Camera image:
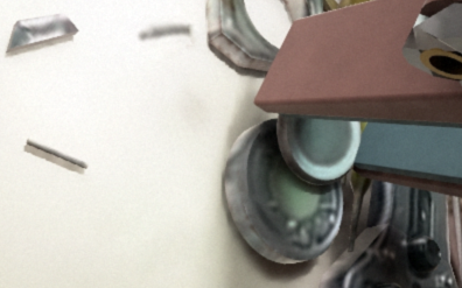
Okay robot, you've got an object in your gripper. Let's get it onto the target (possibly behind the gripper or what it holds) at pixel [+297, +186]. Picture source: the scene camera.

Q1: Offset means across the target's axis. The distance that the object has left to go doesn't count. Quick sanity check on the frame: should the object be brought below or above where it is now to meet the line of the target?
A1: Below
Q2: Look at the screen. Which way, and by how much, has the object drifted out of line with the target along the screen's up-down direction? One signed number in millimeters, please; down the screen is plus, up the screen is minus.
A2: -10 mm
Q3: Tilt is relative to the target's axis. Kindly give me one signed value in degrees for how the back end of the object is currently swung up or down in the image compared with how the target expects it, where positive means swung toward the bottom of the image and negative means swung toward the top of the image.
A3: +10°
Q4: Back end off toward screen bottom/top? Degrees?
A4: Toward screen bottom, 10°
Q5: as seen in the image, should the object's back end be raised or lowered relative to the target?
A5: it should be raised.
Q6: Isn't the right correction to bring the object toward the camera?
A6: Yes
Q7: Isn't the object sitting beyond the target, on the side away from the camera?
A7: Yes
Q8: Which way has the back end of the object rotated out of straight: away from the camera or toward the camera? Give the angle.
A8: Toward the camera, 8°
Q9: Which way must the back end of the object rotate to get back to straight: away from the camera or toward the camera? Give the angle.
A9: Away from the camera, 8°
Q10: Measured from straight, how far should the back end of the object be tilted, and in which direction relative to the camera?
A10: 8°, away from the camera
